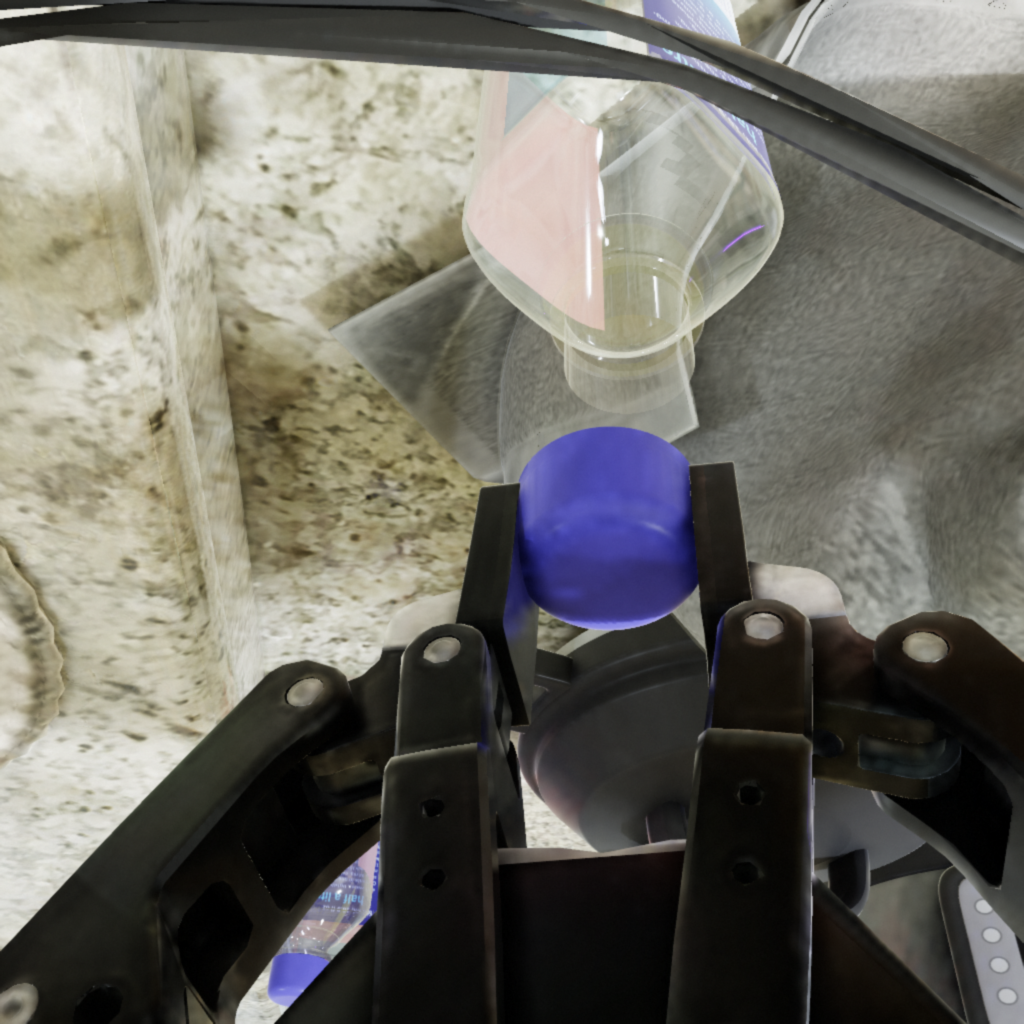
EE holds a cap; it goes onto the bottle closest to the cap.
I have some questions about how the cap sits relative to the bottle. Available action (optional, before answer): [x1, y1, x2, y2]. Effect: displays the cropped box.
[460, 150, 870, 560]
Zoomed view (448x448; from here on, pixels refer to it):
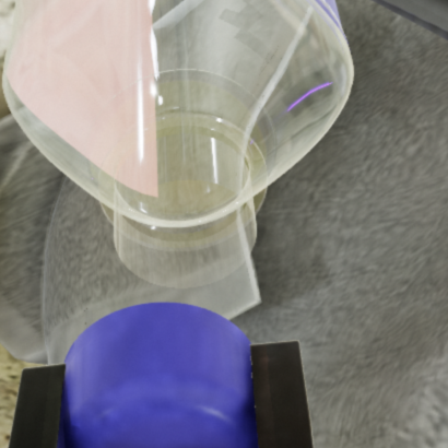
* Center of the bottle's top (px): (184, 236)
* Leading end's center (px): (159, 377)
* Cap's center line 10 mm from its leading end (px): (162, 421)
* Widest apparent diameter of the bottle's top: 144 px
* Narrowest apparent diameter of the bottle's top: 108 px
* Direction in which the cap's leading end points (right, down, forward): [0.03, -0.69, 0.72]
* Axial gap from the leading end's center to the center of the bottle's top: 33.7 mm
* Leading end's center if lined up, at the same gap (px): (191, 377)
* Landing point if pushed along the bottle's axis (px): (156, 237)
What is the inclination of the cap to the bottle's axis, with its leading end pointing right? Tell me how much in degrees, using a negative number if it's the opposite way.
-1
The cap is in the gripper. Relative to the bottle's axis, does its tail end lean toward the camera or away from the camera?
Toward
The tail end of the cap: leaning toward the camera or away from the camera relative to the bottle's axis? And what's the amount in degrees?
Toward, 5°
